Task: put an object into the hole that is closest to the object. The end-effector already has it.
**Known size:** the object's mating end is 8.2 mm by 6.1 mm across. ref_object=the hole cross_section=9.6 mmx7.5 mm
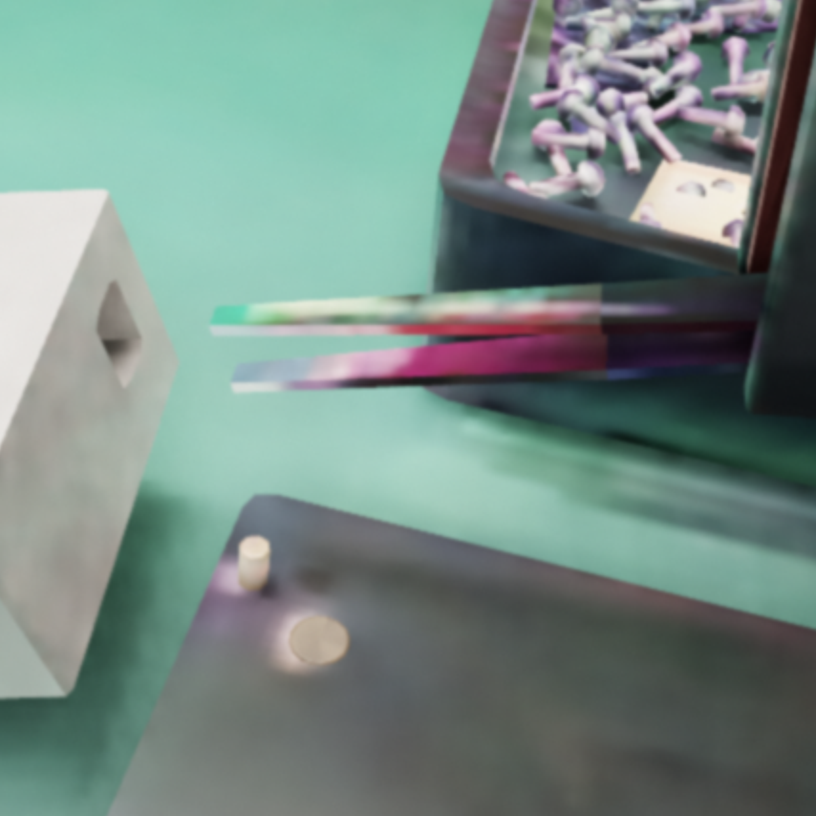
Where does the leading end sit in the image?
x=224, y=350
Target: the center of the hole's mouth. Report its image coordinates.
x=120, y=334
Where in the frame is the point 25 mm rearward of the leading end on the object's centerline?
x=478, y=336
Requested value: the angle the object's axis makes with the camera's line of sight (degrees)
71
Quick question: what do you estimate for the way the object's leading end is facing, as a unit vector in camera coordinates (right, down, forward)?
[-1.00, 0.05, 0.03]
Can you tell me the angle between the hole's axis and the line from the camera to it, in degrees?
67
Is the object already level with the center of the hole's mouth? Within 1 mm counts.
No
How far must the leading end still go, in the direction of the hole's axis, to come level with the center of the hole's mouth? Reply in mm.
12 mm
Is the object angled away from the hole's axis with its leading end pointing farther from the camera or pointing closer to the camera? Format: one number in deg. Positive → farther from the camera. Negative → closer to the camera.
+1
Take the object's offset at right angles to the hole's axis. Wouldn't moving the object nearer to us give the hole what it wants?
No
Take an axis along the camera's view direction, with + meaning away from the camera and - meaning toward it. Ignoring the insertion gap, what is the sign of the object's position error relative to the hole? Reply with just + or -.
-
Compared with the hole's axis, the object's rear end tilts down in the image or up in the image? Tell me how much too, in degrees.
1° up
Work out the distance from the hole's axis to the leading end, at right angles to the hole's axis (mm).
5
